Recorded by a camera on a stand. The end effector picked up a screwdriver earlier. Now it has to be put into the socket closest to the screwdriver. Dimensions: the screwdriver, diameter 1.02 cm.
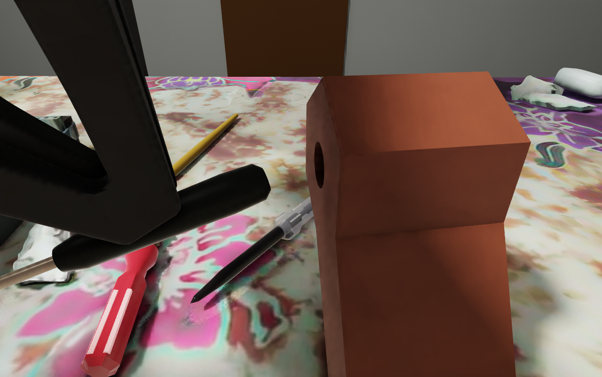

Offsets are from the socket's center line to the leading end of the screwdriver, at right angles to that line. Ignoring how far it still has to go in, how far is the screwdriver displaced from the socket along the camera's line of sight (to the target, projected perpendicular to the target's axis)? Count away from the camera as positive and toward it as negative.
-8.9 mm
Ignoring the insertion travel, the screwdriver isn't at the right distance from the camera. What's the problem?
It's too close to the camera.
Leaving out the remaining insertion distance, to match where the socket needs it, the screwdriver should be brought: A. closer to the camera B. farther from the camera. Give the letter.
B
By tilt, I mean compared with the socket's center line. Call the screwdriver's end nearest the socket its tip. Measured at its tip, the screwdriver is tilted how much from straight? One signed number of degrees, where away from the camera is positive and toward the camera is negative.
+4°
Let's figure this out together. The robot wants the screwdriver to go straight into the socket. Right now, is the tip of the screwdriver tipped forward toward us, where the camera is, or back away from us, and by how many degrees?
Back away from us, 4 degrees.
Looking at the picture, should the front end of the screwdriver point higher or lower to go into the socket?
lower
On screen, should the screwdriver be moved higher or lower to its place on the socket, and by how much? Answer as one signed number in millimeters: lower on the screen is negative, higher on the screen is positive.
+2.7 mm
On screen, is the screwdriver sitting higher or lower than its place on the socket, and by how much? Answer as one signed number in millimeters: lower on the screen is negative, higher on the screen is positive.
-2.7 mm
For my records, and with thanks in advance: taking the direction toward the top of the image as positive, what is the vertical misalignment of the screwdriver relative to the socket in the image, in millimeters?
-2.7 mm
